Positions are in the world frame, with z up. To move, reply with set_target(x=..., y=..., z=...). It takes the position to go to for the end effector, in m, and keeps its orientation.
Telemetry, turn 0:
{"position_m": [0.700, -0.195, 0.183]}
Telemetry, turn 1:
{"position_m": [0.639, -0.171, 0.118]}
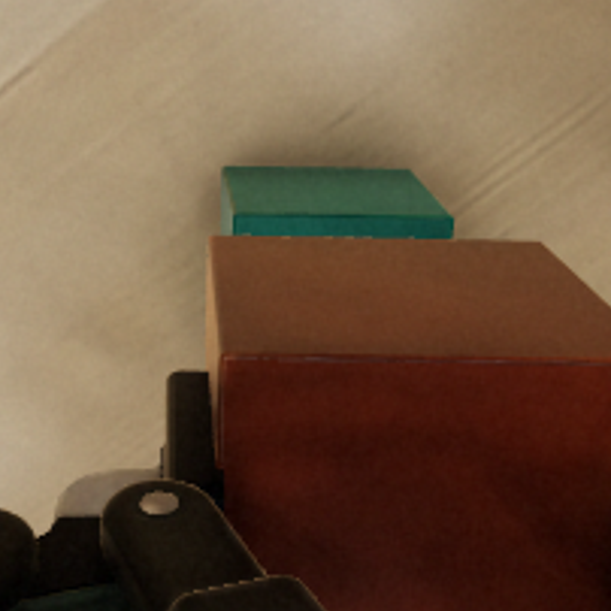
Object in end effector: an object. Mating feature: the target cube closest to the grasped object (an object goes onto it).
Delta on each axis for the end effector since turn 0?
[-0.061, 0.024, -0.065]
